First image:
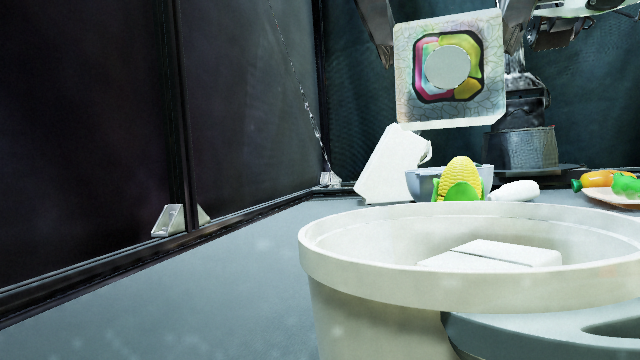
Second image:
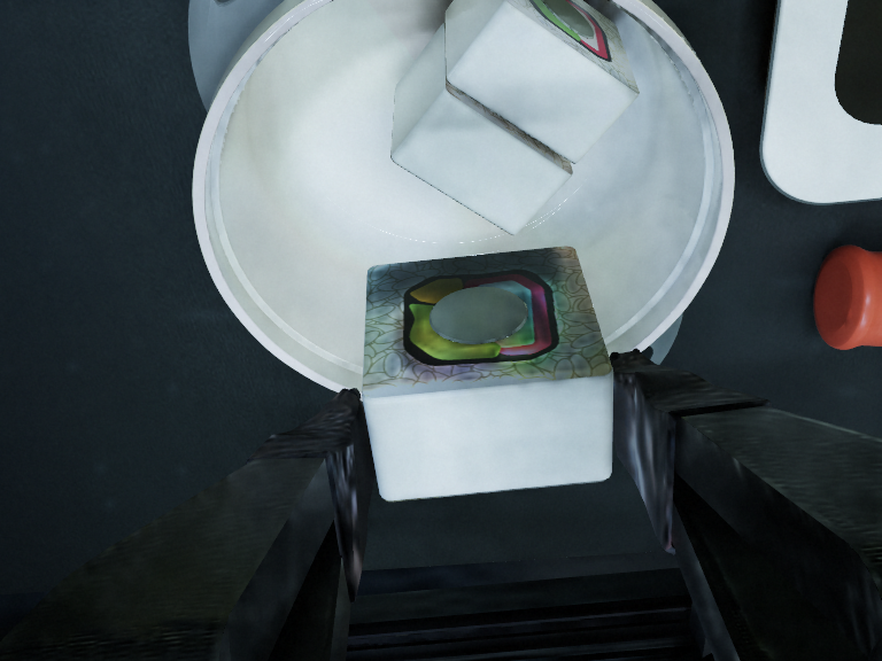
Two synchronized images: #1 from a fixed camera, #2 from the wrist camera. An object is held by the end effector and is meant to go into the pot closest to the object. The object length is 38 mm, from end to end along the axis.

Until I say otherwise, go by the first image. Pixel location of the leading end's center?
(447, 124)
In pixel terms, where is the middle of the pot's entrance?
(453, 222)
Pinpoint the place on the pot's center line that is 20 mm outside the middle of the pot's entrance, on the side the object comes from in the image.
(450, 168)
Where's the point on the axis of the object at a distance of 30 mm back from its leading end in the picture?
(444, 47)
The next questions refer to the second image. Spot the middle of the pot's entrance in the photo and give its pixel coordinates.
(464, 224)
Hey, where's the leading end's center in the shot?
(475, 304)
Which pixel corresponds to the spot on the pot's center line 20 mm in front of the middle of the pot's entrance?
(470, 279)
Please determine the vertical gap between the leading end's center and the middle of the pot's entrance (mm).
37 mm
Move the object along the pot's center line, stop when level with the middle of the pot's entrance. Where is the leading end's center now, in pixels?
(464, 197)
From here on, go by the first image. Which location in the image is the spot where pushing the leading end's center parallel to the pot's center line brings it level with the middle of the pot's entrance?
(452, 218)
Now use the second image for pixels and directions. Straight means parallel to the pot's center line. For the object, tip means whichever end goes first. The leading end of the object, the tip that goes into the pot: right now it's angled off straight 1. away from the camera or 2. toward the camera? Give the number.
1
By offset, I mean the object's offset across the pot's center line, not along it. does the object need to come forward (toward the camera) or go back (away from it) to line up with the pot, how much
back, 7 mm
